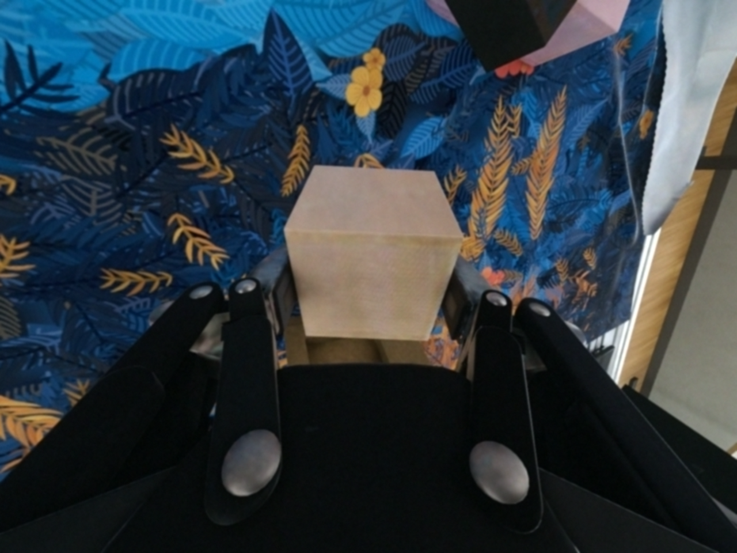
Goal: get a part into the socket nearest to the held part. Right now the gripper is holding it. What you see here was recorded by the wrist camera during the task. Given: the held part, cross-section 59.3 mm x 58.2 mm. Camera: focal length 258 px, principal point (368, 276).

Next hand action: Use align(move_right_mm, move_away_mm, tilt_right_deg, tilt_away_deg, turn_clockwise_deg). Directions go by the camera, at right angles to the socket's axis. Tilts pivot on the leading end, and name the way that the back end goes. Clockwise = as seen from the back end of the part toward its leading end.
align(-0.4, -0.7, 7, -1, -20)

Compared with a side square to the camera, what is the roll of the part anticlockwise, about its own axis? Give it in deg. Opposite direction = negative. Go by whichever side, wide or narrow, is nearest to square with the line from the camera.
1.5
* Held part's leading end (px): (368, 295)
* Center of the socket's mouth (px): (350, 363)
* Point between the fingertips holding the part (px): (370, 256)
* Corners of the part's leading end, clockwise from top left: (323, 260), (414, 264), (428, 341), (305, 336)
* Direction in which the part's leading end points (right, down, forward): [-0.04, 0.74, 0.68]
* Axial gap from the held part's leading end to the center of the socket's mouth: 82 mm
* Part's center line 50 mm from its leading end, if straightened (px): (386, 219)
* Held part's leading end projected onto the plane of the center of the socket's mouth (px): (351, 363)
